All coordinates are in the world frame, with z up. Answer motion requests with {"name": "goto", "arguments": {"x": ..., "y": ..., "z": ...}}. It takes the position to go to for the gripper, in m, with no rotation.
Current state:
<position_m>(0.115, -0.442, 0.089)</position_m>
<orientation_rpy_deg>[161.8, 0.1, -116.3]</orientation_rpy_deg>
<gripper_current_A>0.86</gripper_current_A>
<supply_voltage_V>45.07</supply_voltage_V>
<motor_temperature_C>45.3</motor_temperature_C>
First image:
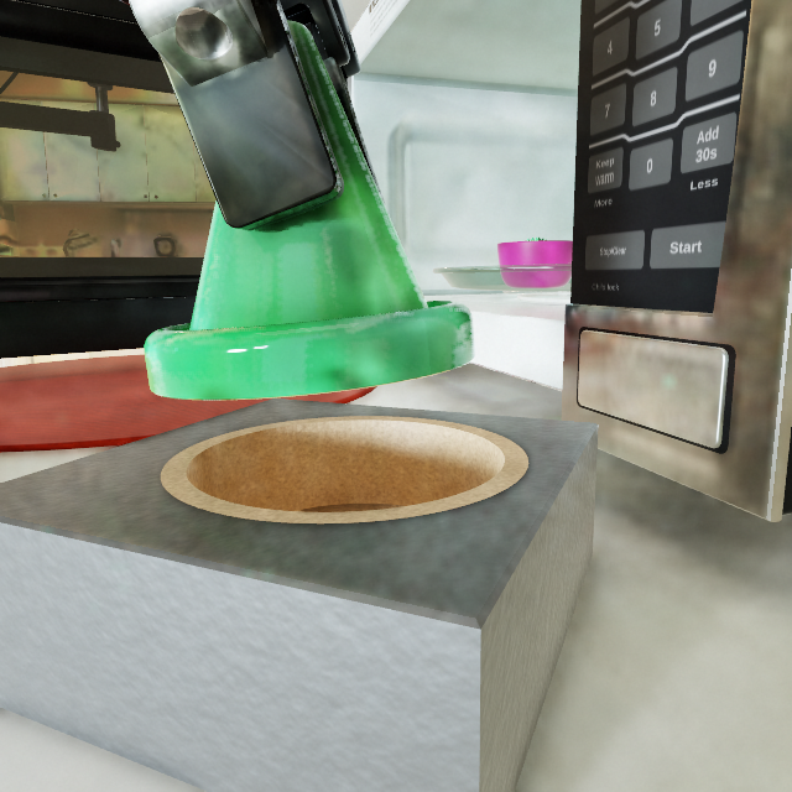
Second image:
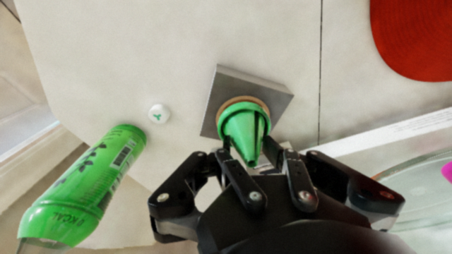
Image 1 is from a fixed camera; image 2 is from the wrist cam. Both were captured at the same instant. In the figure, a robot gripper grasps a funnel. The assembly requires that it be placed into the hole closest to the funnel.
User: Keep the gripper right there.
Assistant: {"name": "goto", "arguments": {"x": 0.115, "y": -0.442, "z": 0.089}}
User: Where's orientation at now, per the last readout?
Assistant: [161.8, 0.1, -116.3]
